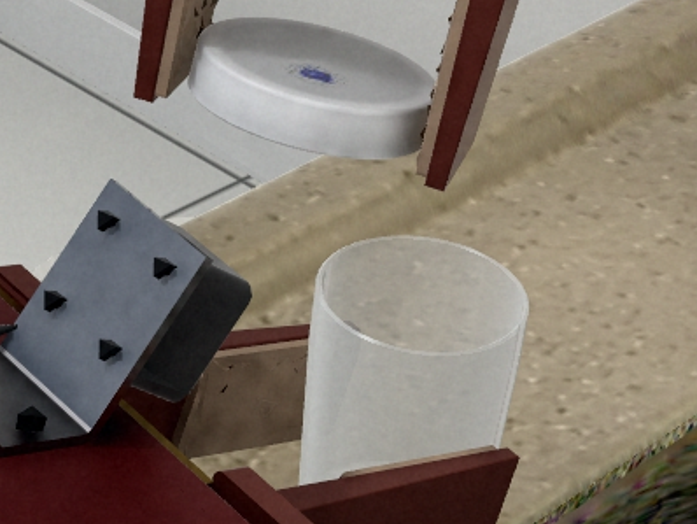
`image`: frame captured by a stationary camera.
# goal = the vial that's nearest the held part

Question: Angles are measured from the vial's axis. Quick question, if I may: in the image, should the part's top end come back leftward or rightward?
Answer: It should come back 6.7° leftward.
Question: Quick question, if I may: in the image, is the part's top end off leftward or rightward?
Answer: It is off 6.7° rightward.
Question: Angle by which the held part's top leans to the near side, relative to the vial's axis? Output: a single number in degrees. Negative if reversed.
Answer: -11.1
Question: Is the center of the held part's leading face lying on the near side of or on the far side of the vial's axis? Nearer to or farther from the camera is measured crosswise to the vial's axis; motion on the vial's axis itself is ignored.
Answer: near side
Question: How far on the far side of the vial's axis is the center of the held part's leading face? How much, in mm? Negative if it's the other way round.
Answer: -4.0
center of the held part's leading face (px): [309, 109]
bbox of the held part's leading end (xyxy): [187, 61, 430, 160]
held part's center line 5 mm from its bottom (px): [315, 82]
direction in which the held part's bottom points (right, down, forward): [-0.24, 0.91, 0.35]
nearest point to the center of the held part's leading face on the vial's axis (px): [448, 115]
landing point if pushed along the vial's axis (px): [289, 287]
